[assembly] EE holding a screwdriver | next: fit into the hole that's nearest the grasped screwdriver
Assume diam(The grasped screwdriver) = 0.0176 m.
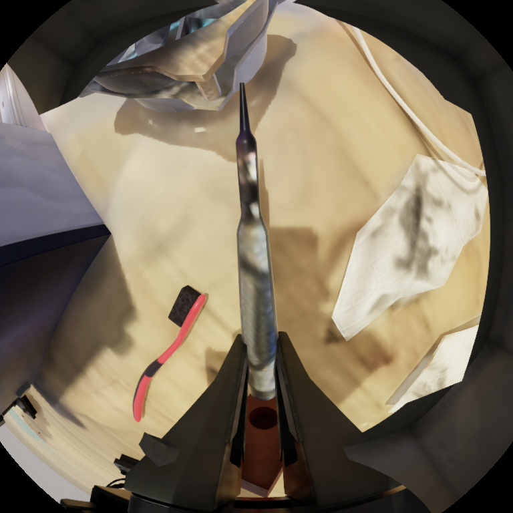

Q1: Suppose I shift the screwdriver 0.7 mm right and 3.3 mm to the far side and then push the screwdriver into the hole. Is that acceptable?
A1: No. That move goes the wrong way. Swing the screwdriver's back end 3° right and 12° to the far side, pivoting on its leading end. Shift the screwdriver 0.7 mm right and 3.3 mm to the near side. Then guide it straight in.
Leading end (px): (263, 388)
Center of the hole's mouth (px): (263, 417)
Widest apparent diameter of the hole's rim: 30 px
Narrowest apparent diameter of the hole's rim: 22 px
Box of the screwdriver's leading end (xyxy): [249, 377, 278, 400]
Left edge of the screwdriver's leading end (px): (249, 388)
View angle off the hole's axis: 35°
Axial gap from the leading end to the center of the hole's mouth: 26.7 mm
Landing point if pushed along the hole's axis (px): (262, 413)
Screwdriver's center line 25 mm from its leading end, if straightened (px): (265, 357)
